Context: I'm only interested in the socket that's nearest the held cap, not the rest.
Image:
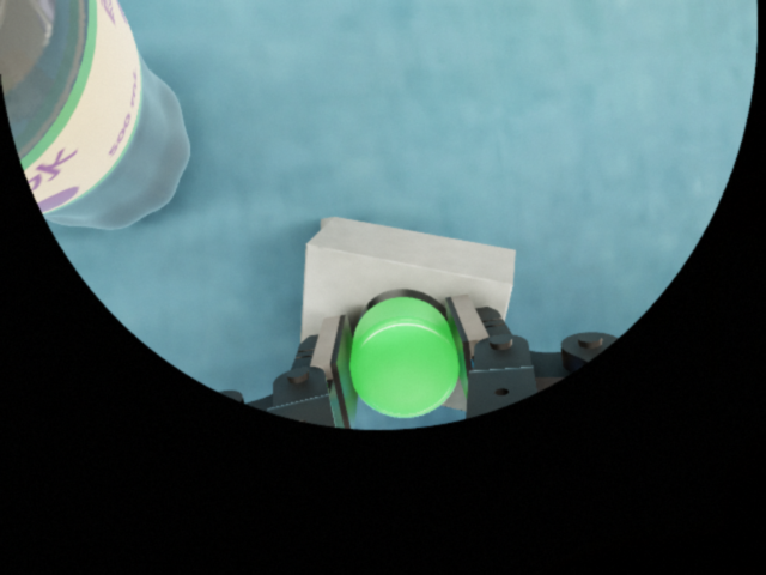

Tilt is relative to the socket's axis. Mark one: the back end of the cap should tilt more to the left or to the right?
left
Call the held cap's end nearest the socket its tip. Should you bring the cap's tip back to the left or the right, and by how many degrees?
The right, 10°
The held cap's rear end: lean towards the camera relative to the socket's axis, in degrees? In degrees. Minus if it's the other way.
+11
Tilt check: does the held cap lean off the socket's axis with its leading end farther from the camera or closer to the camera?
Farther
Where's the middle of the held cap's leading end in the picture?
(402, 344)
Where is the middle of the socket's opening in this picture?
(406, 335)
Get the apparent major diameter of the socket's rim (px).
101 px
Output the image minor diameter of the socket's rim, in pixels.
87 px
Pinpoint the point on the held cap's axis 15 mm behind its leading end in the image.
(404, 364)
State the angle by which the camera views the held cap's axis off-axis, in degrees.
22°
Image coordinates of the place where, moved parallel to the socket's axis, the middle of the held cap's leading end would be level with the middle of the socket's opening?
(406, 334)
